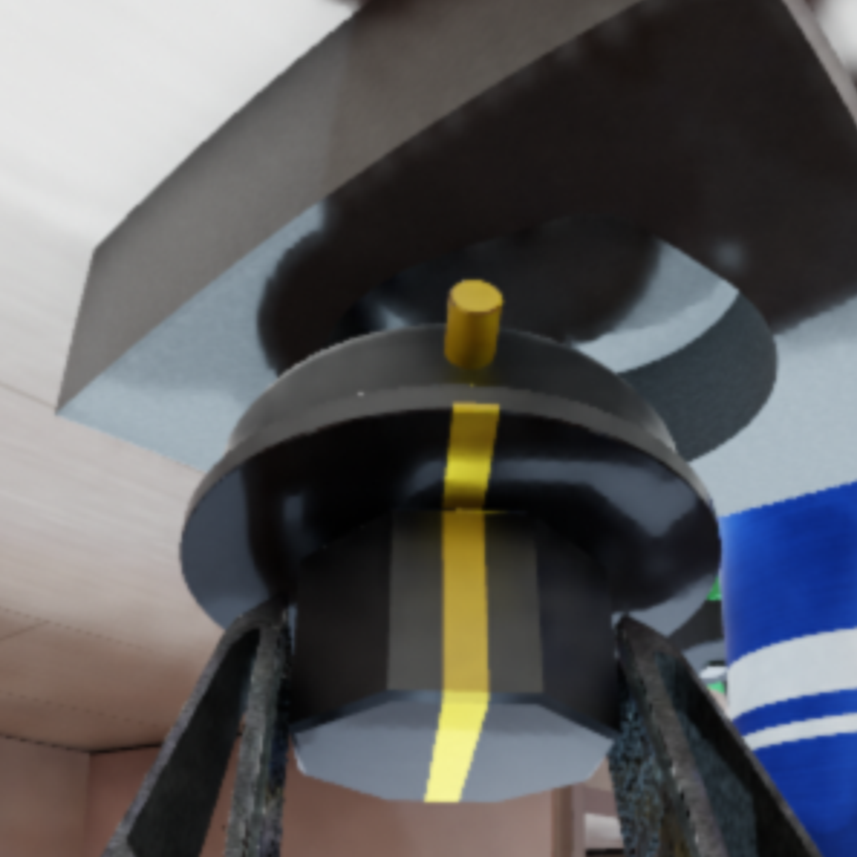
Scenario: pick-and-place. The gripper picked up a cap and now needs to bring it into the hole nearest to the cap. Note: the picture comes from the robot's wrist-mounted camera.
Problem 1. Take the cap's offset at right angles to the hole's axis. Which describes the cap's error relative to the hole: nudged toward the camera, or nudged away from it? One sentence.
It's nudged toward the camera.
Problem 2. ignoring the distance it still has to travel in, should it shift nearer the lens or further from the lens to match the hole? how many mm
further from the lens, 9.9 mm
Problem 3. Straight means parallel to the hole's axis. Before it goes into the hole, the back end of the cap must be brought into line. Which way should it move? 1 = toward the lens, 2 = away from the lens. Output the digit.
2
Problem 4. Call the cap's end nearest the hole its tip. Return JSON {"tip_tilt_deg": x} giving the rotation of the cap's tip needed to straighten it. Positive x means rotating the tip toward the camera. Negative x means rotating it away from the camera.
{"tip_tilt_deg": 10}
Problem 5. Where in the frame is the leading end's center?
(449, 476)
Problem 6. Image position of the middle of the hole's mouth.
(549, 390)
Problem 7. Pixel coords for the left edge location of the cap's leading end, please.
(239, 489)
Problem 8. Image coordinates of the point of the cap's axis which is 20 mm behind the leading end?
(451, 588)
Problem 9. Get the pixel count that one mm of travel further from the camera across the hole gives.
3.0
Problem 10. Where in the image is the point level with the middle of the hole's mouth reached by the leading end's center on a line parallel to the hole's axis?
(449, 361)
